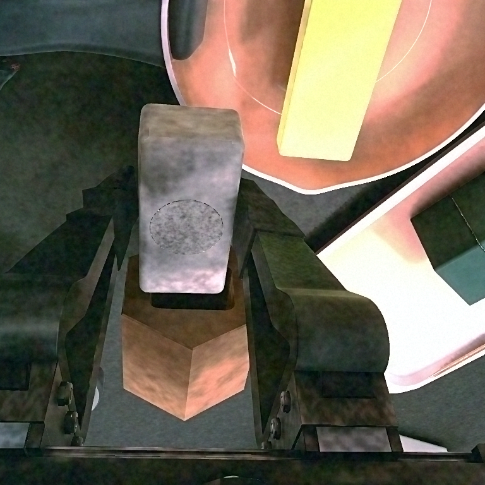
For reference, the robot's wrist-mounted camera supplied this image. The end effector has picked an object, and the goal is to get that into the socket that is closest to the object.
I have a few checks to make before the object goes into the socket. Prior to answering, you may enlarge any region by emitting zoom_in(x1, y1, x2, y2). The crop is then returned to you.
zoom_in(30, 70, 300, 340)
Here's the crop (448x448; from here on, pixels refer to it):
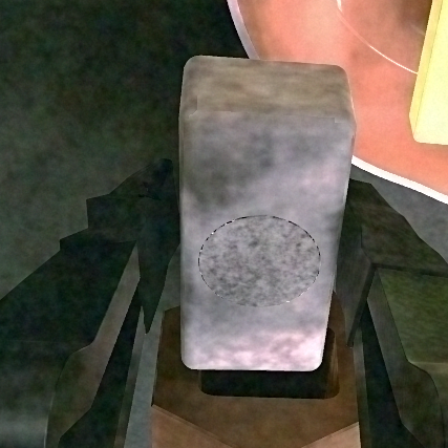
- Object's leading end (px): (251, 339)
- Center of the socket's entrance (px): (269, 359)
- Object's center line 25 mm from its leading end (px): (257, 254)
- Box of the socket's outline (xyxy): [197, 320, 340, 399]
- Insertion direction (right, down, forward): [-0.13, 0.73, 0.67]
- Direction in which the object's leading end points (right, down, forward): [-0.12, 0.73, 0.67]
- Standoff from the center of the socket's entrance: 0.4 cm
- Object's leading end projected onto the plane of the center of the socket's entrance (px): (250, 352)
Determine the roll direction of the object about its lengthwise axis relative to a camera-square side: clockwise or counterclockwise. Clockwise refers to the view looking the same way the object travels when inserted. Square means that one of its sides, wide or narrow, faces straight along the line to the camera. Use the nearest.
Counterclockwise
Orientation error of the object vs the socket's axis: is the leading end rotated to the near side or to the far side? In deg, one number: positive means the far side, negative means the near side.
0
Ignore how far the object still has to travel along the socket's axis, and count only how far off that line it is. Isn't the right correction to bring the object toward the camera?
Yes
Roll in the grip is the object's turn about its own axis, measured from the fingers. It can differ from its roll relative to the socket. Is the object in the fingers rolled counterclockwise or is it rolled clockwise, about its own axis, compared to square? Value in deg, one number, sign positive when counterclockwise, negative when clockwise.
+1
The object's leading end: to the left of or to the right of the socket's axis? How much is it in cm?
0.4 cm left
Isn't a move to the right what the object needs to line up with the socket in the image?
Yes
